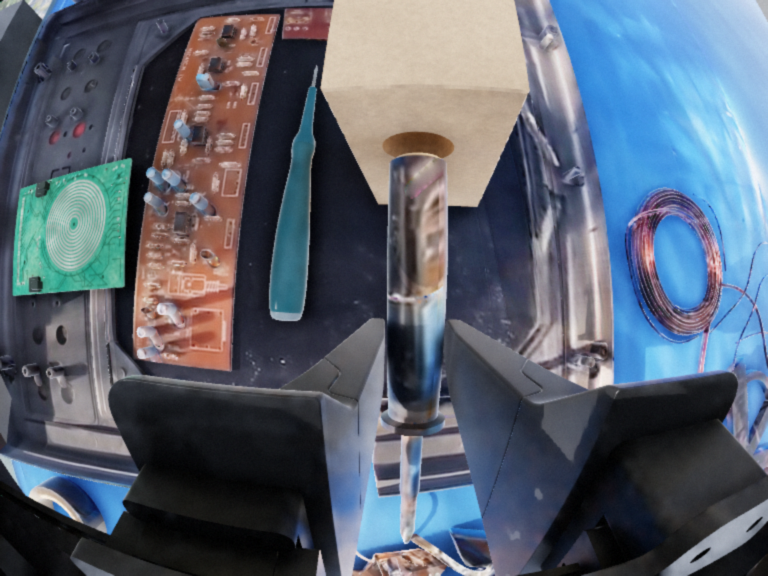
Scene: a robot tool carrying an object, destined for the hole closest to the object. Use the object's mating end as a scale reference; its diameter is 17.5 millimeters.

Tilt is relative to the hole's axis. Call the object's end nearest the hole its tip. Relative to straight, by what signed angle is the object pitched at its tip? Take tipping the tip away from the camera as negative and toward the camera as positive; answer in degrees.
+6°
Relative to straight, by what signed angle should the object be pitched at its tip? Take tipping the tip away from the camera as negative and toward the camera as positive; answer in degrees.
-6°
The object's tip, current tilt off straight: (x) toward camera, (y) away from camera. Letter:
x
